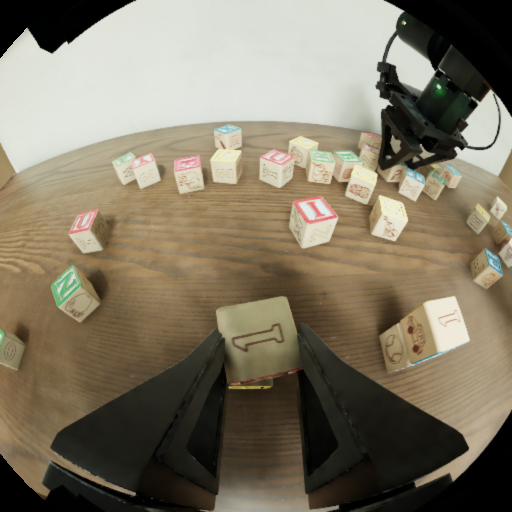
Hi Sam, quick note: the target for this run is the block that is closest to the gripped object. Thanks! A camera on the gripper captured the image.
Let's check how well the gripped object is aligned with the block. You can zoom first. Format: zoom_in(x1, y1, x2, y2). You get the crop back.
zoom_in(190, 290, 330, 430)
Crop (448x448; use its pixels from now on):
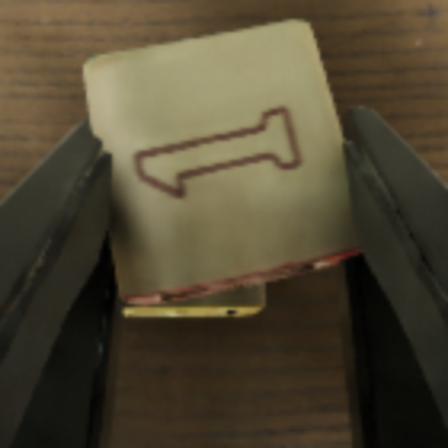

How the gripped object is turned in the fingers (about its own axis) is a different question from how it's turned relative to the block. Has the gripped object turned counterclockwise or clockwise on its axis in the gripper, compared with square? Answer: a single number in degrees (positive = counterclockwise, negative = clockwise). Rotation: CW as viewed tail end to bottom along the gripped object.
12

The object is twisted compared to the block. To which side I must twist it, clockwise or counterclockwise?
Clockwise

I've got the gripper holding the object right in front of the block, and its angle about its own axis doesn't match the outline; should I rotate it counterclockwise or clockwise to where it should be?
Rotate it 10° clockwise.

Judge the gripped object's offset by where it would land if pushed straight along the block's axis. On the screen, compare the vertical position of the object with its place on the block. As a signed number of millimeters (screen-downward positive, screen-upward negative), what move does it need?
+2.5 mm

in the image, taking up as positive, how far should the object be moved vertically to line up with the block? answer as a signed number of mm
-2.5 mm

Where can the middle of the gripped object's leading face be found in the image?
(216, 195)

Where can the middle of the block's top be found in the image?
(171, 220)

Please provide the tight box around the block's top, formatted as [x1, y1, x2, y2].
[81, 131, 264, 309]

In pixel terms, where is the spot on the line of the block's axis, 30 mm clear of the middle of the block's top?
(161, 179)

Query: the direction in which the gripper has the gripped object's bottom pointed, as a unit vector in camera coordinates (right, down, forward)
[-0.02, 0.57, 0.82]

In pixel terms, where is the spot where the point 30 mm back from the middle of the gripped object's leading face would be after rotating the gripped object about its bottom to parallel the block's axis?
(221, 143)

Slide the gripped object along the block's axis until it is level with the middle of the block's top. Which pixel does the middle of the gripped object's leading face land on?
(215, 205)
